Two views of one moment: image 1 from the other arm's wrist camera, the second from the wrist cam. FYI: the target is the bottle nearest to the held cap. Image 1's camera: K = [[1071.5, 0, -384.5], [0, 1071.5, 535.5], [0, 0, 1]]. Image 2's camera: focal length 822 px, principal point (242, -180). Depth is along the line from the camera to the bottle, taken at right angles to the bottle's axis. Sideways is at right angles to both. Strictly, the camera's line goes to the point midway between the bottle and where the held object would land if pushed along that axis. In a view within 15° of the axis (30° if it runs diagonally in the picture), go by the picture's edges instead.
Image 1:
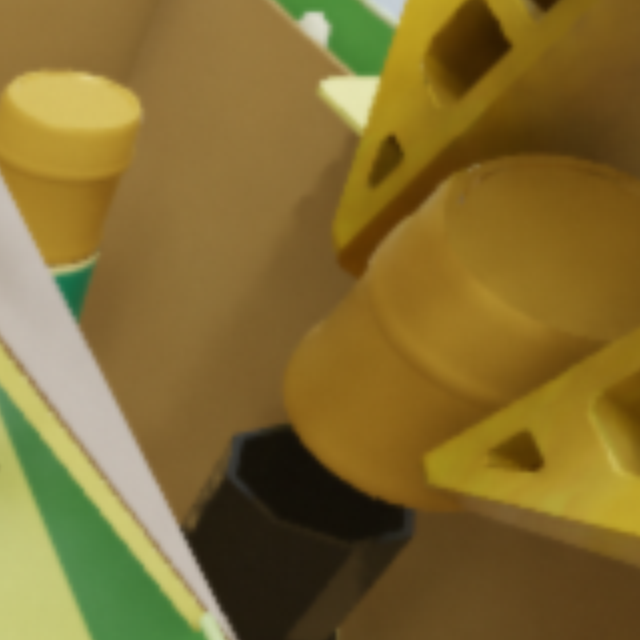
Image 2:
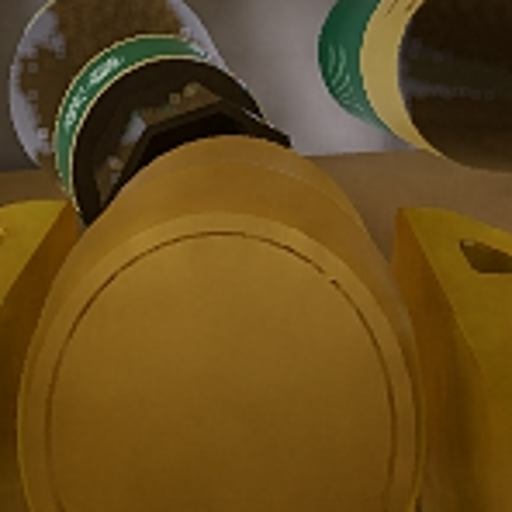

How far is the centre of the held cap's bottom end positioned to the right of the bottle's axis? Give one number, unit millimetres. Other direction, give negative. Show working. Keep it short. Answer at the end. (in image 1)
Leading end at (405, 411), bottle at (321, 482)
Gap along the axis ≈ 14.7 mm
Pushed straight on, it lands at (353, 483)
Its miss has a component of 27.5 px right
Scale that way ≈ 7.39 px/mm
Offset = 27.5 / 7.39 = 3.7 mm
Answer: 3.7
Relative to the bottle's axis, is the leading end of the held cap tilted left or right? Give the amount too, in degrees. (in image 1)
left, 8°
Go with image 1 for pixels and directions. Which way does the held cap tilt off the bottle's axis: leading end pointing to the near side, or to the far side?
far side
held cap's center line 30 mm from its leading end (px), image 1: (557, 266)
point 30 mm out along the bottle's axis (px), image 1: (431, 322)
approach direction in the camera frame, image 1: [-0.01, 0.68, 0.73]
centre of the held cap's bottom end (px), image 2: (231, 290)
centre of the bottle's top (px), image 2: (209, 211)
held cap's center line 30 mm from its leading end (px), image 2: (222, 402)
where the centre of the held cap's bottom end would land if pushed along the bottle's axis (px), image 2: (207, 251)
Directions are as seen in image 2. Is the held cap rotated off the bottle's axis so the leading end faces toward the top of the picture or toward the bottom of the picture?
down
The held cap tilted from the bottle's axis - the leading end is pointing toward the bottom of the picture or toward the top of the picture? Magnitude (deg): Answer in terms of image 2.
down, 3°
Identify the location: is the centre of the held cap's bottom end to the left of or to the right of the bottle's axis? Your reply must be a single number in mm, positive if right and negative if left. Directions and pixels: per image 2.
-0.3
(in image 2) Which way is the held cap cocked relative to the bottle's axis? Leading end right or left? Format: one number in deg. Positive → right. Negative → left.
14
